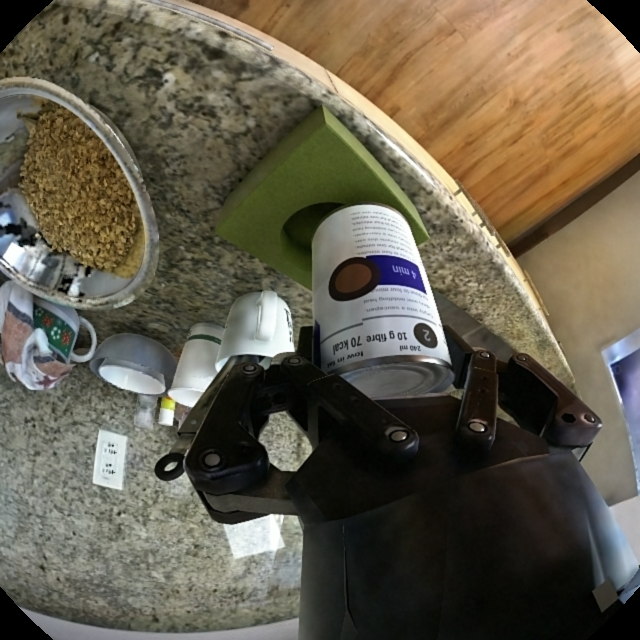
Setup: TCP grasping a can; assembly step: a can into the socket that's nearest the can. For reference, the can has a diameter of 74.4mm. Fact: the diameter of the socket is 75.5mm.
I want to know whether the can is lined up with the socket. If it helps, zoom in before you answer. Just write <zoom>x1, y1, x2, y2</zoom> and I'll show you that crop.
<zoom>170, 100, 530, 460</zoom>
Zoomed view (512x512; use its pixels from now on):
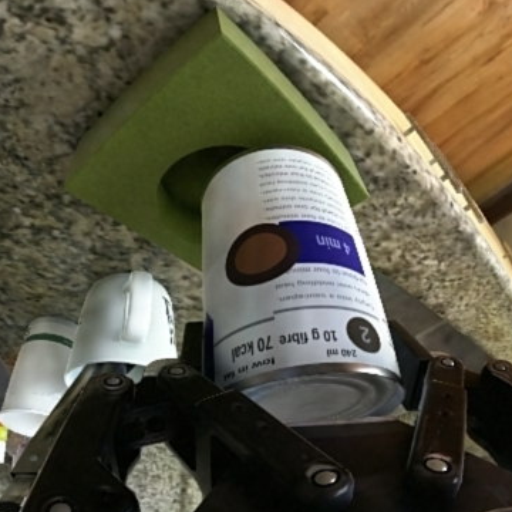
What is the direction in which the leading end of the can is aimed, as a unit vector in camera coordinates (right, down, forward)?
[-0.02, -0.84, 0.55]
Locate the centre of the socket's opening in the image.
[223, 201]
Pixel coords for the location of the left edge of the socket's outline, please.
[157, 212]
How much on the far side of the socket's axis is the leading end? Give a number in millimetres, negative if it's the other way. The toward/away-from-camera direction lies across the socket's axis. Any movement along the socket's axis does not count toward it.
-6.6
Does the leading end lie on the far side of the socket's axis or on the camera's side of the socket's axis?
Camera's side
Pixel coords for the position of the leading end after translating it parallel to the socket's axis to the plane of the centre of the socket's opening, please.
[269, 186]
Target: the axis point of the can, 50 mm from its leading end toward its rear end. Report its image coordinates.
[286, 280]
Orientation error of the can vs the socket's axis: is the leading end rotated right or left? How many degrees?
Right, 1 degree
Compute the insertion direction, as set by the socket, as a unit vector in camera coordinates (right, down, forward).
[-0.04, -0.84, 0.55]
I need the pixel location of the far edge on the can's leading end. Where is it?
[277, 251]
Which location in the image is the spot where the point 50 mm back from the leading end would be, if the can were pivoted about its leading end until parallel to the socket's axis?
[288, 280]
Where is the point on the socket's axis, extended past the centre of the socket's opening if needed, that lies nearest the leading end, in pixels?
[225, 219]
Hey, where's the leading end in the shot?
[273, 203]
